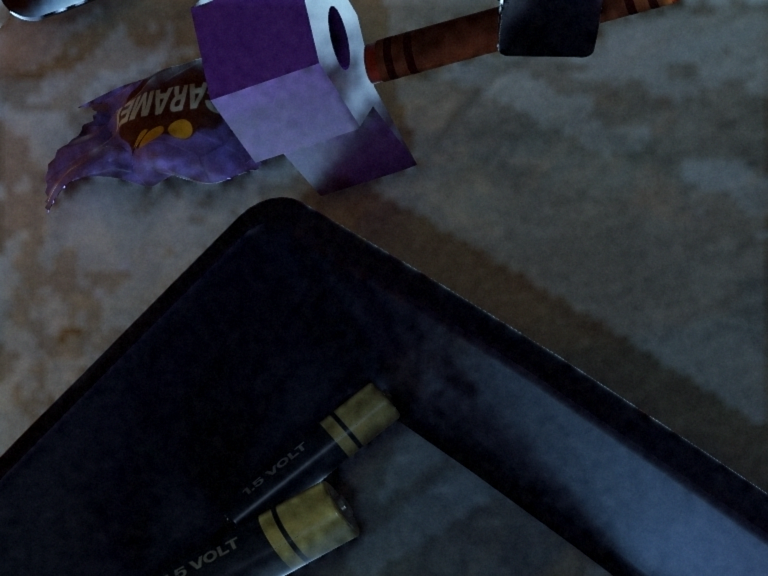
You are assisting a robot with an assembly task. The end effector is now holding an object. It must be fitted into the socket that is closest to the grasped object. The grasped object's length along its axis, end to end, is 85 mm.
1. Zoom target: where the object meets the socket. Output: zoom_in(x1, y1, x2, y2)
zoom_in(270, 0, 550, 280)
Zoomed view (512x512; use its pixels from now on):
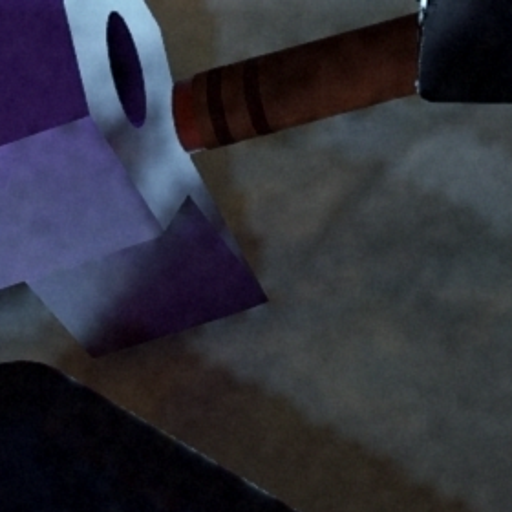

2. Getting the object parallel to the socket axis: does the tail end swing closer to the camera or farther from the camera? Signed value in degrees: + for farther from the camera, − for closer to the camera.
-3.4

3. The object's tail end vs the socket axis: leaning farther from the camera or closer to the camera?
Farther

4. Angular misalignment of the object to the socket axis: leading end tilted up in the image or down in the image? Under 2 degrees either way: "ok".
Up

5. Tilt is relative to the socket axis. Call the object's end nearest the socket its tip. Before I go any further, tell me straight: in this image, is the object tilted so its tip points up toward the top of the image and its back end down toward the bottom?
Yes

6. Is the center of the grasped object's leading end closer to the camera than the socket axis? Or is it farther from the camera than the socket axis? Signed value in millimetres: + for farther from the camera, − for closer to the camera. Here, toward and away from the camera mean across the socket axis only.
9.4

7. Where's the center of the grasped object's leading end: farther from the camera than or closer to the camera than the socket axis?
Farther

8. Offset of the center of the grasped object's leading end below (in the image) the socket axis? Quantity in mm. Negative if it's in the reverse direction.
8.0

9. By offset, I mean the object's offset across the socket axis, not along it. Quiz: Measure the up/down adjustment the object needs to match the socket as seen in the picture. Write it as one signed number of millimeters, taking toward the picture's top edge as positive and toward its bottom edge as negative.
+8.0 mm
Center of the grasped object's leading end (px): [178, 118]
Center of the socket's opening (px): [126, 69]
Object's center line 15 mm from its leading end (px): [289, 87]
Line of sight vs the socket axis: 74.1 degrees
